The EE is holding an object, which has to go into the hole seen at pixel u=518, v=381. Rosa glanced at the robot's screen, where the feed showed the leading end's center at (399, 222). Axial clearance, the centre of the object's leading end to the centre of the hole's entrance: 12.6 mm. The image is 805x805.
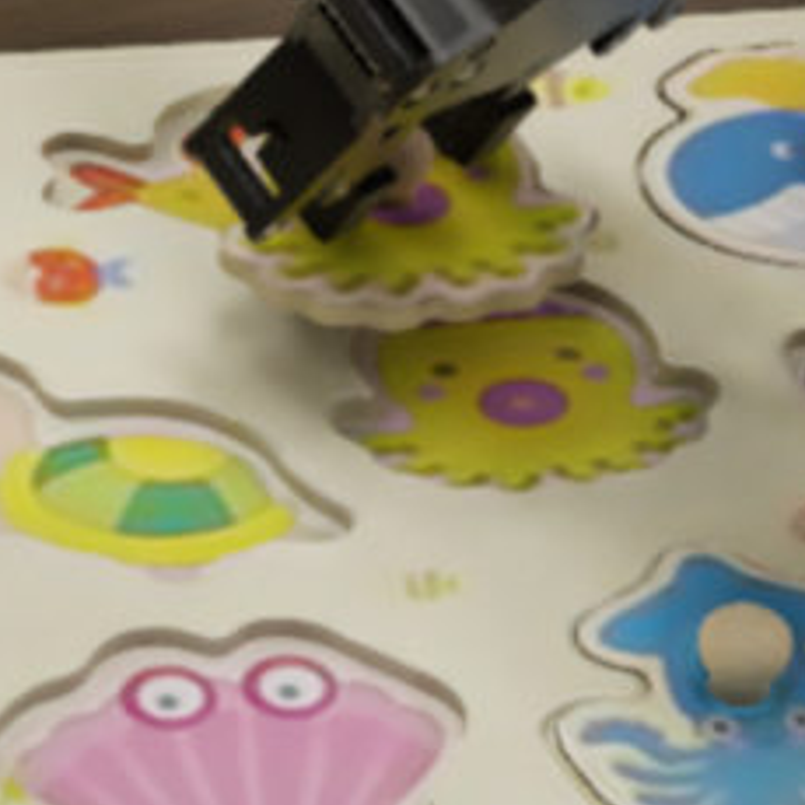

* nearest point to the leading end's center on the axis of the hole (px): (525, 314)
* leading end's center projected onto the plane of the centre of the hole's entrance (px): (394, 289)

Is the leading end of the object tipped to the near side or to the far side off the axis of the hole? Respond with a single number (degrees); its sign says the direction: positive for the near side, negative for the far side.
-3.5

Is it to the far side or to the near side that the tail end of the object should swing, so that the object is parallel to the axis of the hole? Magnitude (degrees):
3.5 deg to the far side

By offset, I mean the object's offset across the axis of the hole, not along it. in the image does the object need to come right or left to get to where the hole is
right

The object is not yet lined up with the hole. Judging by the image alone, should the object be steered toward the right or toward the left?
Toward the right

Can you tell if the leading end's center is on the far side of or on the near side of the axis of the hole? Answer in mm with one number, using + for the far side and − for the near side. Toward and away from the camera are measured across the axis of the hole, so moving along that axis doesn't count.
22

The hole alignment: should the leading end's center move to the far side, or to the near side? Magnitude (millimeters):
22 mm to the near side

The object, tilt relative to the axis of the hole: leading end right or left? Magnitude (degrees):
1.4 deg left

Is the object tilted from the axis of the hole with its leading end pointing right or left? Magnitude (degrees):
1.4 deg left
